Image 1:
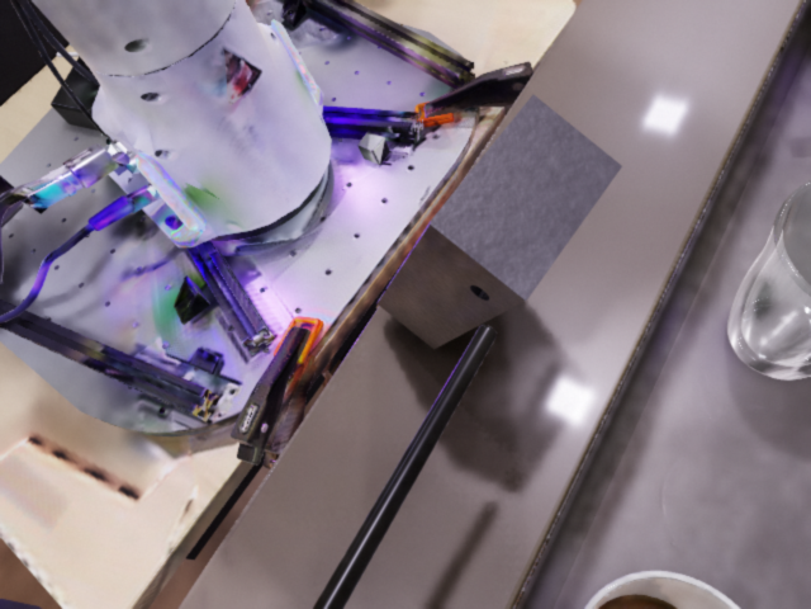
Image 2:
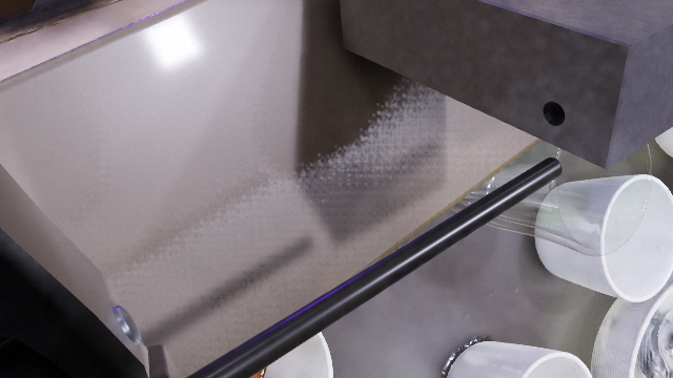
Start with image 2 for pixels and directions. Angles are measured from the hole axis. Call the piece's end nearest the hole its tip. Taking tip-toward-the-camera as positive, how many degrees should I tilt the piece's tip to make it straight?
-8 degrees
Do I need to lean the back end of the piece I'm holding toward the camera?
Yes.
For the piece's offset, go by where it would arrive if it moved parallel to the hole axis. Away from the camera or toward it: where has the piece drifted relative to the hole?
Toward it
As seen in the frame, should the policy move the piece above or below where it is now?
Above
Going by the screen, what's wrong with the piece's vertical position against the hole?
It's low
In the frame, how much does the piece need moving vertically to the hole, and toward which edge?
9.7 mm, toward the top edge
